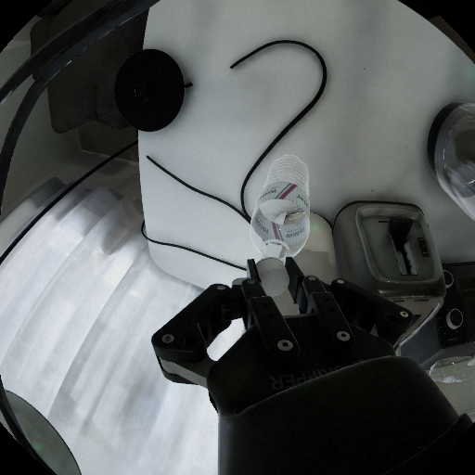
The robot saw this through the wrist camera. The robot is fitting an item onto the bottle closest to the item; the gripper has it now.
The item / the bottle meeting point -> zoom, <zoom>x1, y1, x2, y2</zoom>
<zoom>210, 210, 310, 310</zoom>
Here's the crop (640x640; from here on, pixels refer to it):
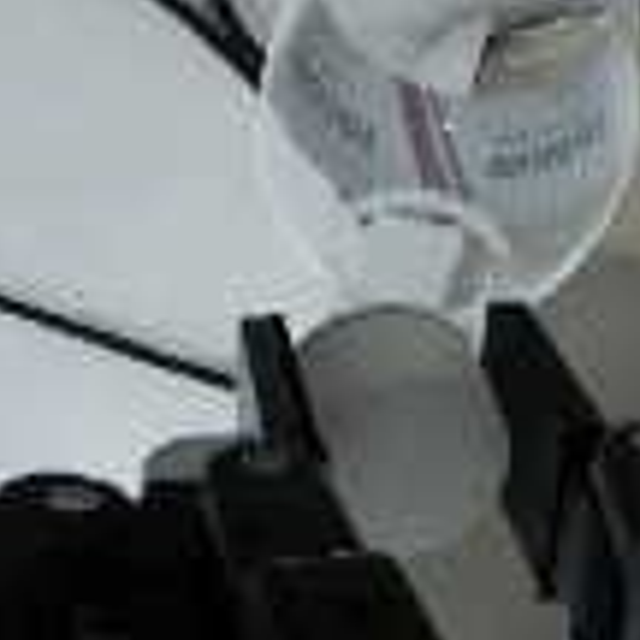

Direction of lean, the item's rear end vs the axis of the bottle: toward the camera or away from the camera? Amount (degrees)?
22° toward

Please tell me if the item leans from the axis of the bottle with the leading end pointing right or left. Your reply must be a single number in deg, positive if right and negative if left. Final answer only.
-17

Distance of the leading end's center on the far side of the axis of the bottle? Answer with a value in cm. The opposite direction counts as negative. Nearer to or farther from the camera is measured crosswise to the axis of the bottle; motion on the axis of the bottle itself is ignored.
-0.28
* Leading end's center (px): [378, 392]
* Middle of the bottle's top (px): [396, 352]
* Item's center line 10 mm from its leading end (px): [392, 436]
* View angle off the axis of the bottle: 51°
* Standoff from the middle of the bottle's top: 0.95 cm
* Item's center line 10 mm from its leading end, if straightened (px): [364, 453]
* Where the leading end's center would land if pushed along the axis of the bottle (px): [391, 338]
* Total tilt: 27°
